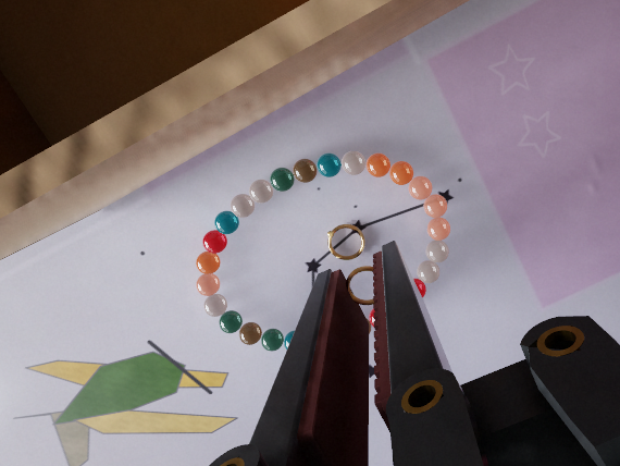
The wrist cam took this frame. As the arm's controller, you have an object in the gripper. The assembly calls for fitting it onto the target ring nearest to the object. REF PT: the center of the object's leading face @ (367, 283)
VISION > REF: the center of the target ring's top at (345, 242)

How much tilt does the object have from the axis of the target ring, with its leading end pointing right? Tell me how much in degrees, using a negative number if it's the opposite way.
-1
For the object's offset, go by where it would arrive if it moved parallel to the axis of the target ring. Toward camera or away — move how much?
6.4 mm toward the camera.
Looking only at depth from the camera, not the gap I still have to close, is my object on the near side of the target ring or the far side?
It's on the far side.
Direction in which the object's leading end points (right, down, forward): [-0.04, -0.30, 0.95]
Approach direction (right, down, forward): [-0.02, -0.25, 0.97]
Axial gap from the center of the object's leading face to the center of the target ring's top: 17.4 mm
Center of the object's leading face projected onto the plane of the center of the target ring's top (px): (367, 262)
